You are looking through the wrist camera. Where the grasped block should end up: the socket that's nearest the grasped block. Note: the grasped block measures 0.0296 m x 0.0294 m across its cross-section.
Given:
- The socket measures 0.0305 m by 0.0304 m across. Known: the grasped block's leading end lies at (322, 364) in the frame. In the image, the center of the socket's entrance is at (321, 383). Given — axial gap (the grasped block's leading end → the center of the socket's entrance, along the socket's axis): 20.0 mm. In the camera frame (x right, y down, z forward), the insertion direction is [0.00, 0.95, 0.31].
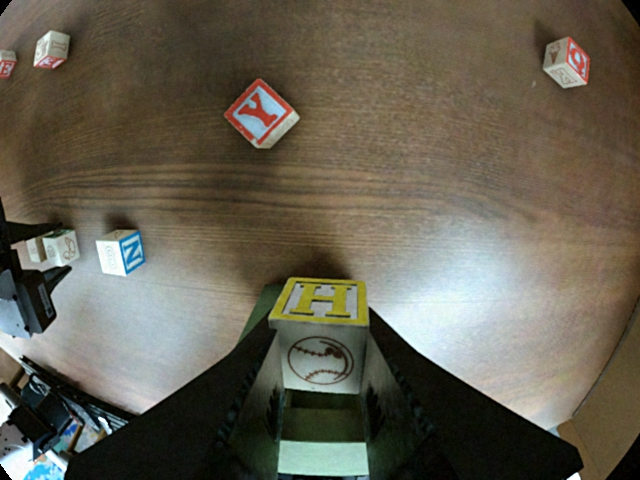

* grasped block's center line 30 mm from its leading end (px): (323, 298)
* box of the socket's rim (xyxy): [283, 359, 357, 409]
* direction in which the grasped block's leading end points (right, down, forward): [0.00, 0.96, 0.30]
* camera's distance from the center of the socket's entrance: 12.7 cm
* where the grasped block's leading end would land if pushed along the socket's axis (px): (322, 395)

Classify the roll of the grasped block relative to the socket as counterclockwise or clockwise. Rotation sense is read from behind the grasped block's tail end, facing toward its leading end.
clockwise

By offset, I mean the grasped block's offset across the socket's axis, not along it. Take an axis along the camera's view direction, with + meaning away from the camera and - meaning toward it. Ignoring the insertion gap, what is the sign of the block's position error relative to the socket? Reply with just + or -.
-

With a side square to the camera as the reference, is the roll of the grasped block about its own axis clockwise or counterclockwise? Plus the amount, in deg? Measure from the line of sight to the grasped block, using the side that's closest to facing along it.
clockwise, 6 degrees

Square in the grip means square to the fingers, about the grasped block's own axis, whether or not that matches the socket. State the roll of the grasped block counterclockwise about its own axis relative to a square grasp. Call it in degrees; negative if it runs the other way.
-8
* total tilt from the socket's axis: 1 degree
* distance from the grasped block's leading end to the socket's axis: 7.8 mm
